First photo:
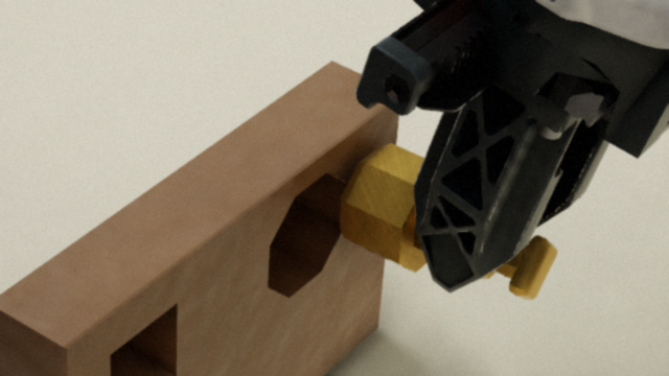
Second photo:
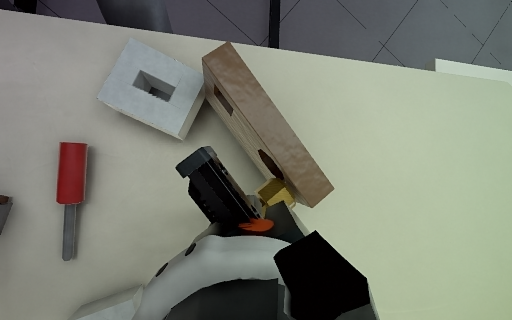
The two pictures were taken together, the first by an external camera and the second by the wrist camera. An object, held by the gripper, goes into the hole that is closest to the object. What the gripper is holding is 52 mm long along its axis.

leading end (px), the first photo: (366, 190)
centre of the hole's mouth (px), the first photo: (308, 235)
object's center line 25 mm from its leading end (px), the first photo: (449, 229)
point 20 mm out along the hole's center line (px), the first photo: (375, 269)
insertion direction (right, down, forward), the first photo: [-0.80, -0.40, 0.44]
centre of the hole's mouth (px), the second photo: (271, 166)
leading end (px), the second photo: (285, 189)
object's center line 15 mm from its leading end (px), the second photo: (270, 201)
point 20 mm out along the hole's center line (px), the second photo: (250, 182)
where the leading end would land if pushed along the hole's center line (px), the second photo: (287, 187)
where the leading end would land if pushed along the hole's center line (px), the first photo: (358, 187)
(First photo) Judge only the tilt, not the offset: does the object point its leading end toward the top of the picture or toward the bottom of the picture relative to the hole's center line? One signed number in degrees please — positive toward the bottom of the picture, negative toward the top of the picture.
1
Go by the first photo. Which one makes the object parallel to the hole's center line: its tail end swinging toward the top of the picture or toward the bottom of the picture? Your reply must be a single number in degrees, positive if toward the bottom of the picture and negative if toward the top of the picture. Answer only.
1
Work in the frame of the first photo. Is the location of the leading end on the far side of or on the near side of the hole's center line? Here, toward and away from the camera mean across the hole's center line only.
far side
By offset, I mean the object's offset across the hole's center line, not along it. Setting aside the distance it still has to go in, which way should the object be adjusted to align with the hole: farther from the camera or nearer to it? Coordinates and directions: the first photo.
Nearer
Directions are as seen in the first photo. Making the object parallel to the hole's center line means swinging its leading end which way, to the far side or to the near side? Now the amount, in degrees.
near side, 1 deg
